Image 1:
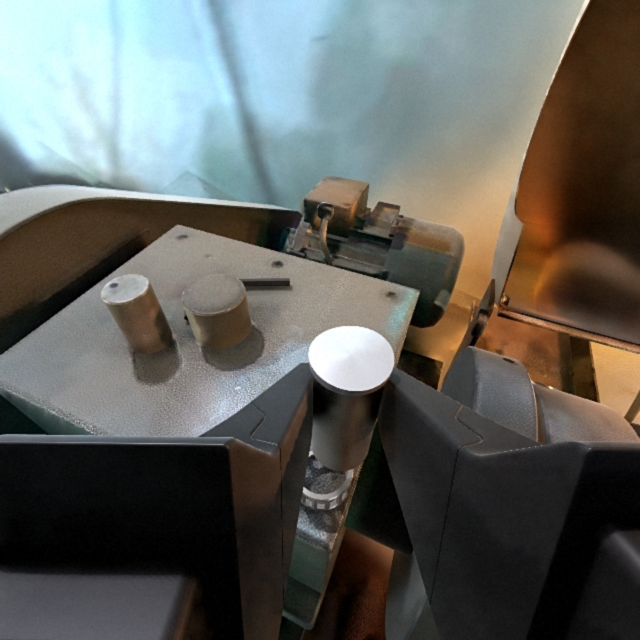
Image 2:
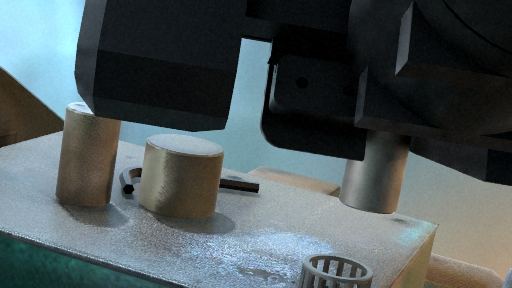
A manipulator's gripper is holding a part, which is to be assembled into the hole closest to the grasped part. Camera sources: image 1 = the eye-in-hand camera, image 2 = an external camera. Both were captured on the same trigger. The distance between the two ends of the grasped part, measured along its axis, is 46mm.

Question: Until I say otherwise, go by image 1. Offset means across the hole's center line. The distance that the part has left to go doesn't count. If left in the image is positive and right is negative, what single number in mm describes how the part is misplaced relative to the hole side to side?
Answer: -6 mm
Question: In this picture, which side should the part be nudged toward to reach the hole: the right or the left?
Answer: It should be nudged toward the left.
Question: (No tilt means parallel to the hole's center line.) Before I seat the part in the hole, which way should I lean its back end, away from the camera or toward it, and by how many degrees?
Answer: Toward the camera, by 3.4 degrees.
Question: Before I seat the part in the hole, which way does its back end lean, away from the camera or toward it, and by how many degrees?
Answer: Away from the camera, by 3.4 degrees.
